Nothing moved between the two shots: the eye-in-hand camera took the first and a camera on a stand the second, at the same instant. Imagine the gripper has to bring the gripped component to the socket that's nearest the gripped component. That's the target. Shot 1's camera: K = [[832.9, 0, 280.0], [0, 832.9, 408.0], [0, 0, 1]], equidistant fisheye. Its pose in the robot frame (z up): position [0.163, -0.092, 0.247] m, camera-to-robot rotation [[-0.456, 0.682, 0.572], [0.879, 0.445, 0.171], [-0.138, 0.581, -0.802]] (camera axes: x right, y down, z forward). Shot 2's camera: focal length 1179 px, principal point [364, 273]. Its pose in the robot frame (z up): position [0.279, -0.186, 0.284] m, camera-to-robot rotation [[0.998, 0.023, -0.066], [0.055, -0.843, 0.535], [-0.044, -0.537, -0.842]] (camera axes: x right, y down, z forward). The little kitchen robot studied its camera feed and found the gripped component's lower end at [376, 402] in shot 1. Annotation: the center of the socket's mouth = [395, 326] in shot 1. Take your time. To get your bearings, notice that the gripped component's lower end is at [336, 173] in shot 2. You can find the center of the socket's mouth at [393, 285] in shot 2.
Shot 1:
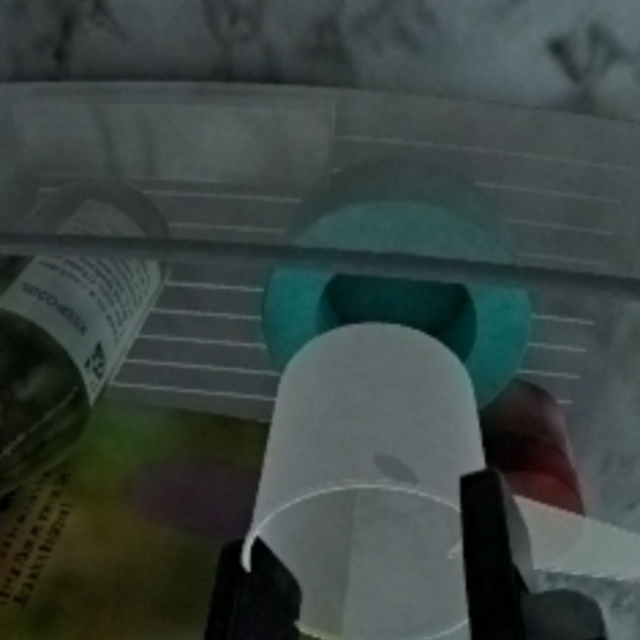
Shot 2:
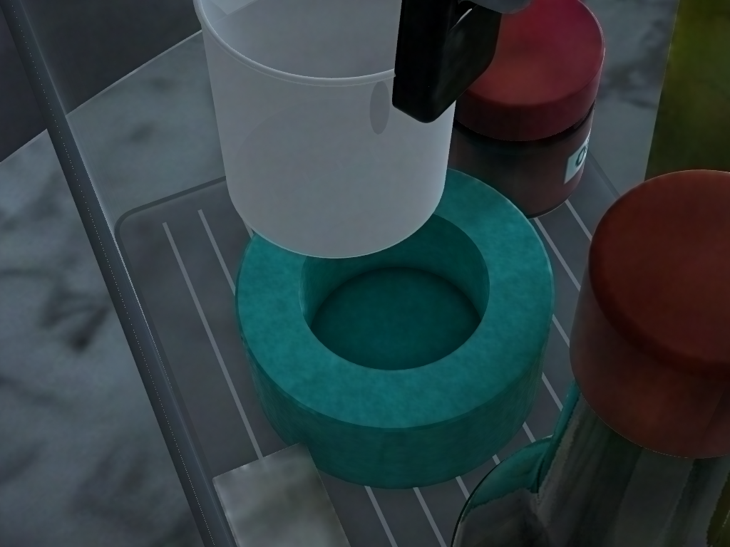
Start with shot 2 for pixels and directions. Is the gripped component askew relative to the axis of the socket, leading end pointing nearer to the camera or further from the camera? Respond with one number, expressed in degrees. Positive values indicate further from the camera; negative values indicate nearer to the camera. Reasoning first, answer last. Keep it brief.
Leading end at [336, 173]
30 mm back along its center line: [334, 65]
If it were straight, that would be at [325, 72]
The difference has a component of 6.9 px further from the camera
At about 4.14 px/mm, that's 6.9 / 4.14 = 1.7 mm
Its tail end leans asin(1.7 / 30) = 3° that way, so its leading end points nearer to the camera
Answer: -3
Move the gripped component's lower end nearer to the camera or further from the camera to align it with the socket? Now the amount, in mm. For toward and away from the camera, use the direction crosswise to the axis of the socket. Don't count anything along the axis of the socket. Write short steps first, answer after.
Shot 2: leading end at [336, 173], socket at [393, 285]
Shot 1: leading end at [376, 402], socket at [395, 326]
Let g be the gap along the axis, d the offset away from shot 2's camera, and s the offset to the right in shot 2
s ≈ -10.9 mm
In shot 2 it looks 22.9 mm out along the axis: 0.53 g + 0.85 d + 0.03 s = 22.9
In shot 1 it looks -3.6 mm across the axis (right is positive): 0.92 d - 0.39 s = -3.6
Solving: g = 57.5 mm, d = -8.5 mm
Answer: 8.5 mm further
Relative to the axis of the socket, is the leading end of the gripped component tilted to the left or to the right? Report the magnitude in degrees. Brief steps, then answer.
Leading end at [336, 173]
30 mm back along its center line: [334, 65]
If it were straight, that would be at [325, 72]
The difference has a component of 9.7 px to the right
At about 5.54 px/mm, that's 9.7 / 5.54 = 1.8 mm
Its tail end leans asin(1.8 / 30) = 3° that way, so its leading end points to the left
Answer: 3° left
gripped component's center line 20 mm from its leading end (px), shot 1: [374, 464]
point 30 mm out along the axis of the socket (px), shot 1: [393, 383]
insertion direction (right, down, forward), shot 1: [0.14, -0.58, 0.80]
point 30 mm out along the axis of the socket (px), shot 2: [390, 214]
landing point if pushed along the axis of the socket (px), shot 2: [351, 318]
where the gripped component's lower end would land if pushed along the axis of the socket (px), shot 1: [384, 284]
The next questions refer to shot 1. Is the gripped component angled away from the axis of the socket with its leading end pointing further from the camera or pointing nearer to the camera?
nearer
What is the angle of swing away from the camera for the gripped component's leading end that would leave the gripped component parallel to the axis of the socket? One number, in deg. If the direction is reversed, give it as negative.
4
